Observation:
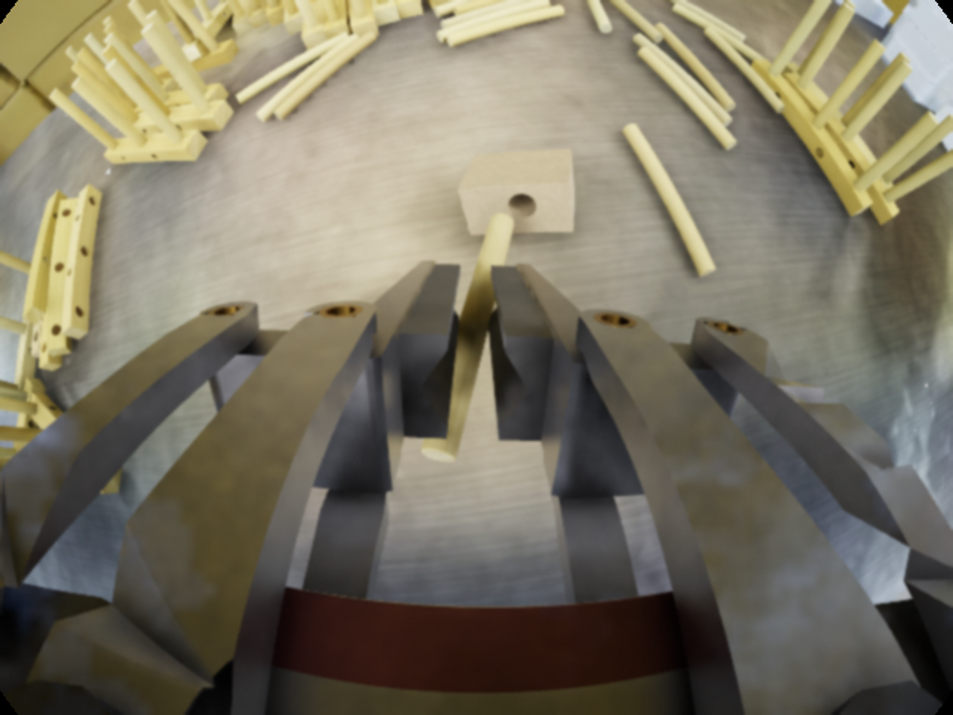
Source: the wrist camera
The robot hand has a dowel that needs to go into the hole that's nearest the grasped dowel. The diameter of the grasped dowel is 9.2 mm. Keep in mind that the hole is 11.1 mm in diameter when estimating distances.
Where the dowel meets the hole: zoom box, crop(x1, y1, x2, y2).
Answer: crop(440, 160, 590, 310)
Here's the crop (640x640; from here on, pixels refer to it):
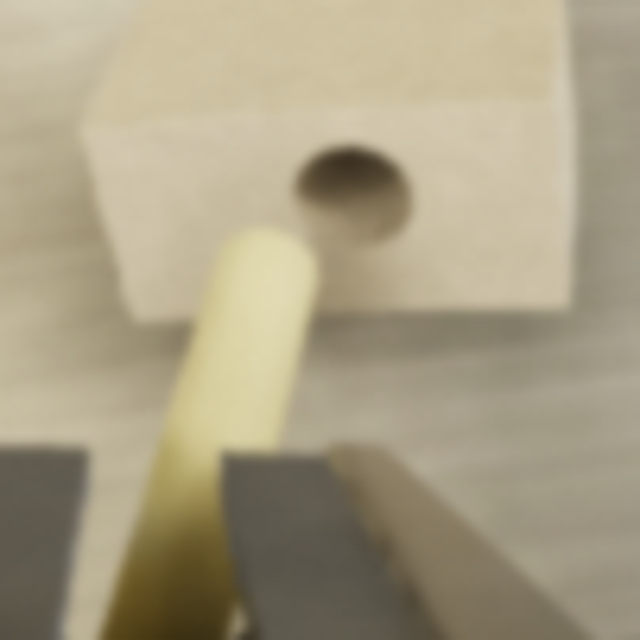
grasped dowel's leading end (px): (268, 266)
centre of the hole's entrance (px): (353, 197)
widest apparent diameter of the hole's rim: 121 px
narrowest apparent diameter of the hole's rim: 98 px
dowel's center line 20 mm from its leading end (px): (227, 413)
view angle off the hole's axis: 33 deg
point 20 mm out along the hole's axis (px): (326, 319)
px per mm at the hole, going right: 10.8
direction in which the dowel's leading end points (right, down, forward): [0.21, -0.83, 0.52]
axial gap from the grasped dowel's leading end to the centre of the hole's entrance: 9.4 mm
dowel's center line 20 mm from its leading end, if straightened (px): (230, 402)
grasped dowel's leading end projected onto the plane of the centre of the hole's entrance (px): (283, 212)
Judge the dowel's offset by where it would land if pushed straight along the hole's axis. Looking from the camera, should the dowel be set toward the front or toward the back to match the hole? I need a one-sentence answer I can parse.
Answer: It should be set toward the front.
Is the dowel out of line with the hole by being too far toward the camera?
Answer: No
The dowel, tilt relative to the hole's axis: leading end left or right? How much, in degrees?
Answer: 0 deg
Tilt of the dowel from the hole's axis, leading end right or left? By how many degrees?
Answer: 0 deg
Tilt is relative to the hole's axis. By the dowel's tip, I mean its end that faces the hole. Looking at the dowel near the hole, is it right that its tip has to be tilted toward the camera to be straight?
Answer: No
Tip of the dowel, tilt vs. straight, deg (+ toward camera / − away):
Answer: 4°
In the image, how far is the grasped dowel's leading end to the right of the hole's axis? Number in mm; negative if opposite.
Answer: -6.0
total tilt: 4 deg
